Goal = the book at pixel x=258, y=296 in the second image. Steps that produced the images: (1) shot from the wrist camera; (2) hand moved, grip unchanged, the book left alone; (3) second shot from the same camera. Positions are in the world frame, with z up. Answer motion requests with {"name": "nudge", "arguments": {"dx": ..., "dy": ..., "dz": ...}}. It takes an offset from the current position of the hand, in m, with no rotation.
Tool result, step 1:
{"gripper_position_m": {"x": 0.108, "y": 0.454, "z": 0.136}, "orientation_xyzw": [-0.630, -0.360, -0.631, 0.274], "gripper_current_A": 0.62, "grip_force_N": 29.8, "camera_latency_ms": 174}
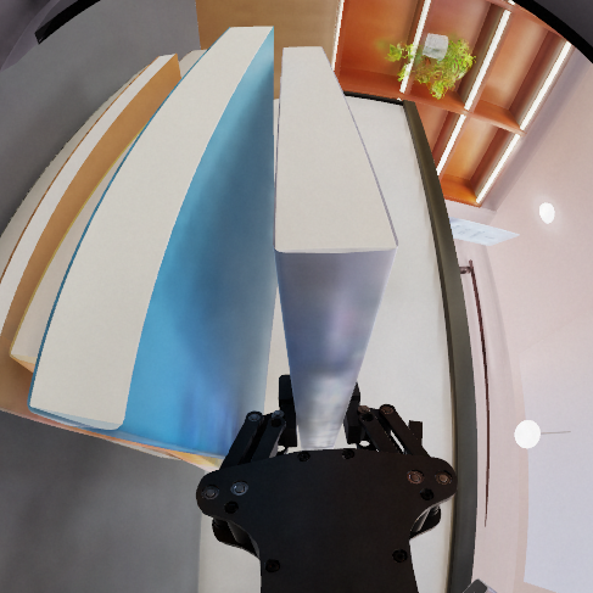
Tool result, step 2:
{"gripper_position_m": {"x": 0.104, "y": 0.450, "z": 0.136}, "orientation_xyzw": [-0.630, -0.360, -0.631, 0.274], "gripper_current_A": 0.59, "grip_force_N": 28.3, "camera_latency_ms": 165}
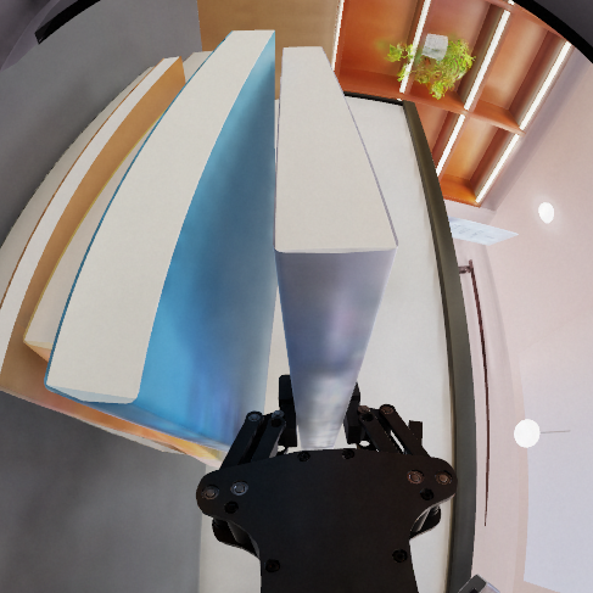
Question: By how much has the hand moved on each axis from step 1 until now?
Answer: {"x": -0.004, "y": -0.004, "z": 0.000}
